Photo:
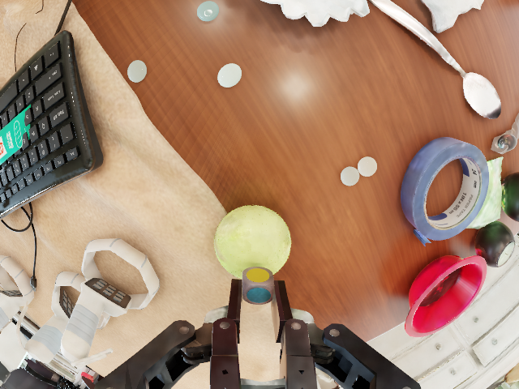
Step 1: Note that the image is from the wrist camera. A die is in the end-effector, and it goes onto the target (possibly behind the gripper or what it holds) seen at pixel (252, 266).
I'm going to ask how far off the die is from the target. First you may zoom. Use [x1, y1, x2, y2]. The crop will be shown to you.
[190, 200, 290, 300]
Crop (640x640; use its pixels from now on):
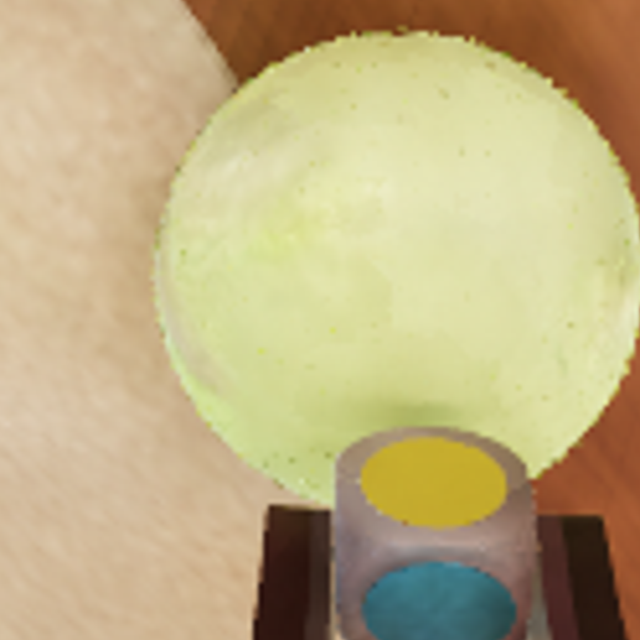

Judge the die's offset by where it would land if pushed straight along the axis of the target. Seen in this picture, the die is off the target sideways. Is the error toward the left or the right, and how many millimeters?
Toward the right, 2.7 mm

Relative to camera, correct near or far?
Far

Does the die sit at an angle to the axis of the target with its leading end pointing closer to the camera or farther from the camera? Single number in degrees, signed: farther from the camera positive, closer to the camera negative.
-0.4
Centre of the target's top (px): [400, 427]
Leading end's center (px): [426, 490]
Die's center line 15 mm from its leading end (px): [430, 586]
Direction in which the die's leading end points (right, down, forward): [-0.04, -0.37, 0.93]
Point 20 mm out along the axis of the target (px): [402, 543]
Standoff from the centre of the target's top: 1.34 cm
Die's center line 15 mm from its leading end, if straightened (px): [429, 585]
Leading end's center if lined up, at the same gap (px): [401, 503]
